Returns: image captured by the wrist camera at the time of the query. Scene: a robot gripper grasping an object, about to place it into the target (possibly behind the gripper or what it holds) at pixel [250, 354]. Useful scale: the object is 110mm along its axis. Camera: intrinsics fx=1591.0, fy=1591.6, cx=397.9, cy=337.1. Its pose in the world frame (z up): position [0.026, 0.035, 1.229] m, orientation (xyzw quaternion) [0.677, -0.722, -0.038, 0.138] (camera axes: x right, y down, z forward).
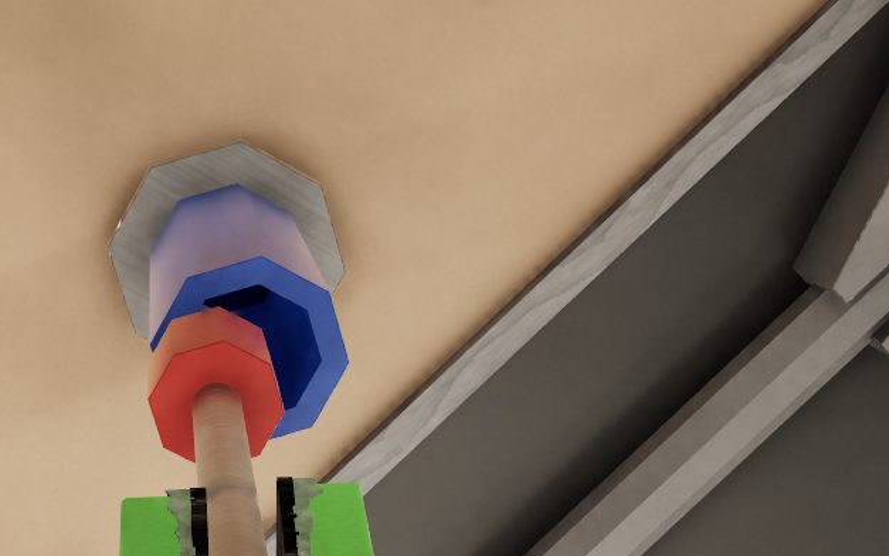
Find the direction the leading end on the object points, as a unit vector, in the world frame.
[0.01, 0.00, -1.00]
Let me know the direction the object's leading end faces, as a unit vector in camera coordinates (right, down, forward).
[-0.14, -0.25, 0.96]
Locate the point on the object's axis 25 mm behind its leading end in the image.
(217, 414)
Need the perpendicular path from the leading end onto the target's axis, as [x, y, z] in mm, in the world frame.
[-1.3, -6.5, 0.0]
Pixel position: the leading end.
(212, 366)
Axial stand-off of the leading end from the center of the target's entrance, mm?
Can't tell exactly from nearly end-on: roughly 3 to 30 mm. A side view would help.
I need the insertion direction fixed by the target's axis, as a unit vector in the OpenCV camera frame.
[-0.15, -0.24, 0.96]
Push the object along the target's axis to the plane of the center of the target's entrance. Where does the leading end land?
(209, 349)
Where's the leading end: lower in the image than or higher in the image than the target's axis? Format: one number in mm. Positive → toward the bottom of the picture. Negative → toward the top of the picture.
-1
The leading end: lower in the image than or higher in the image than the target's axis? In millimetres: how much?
1 mm higher
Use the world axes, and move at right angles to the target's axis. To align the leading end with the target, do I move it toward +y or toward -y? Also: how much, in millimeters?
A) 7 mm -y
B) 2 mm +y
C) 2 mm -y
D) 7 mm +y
A
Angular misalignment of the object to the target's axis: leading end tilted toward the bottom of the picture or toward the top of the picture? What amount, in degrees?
0°
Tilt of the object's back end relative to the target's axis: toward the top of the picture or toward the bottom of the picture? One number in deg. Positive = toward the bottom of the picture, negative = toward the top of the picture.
0
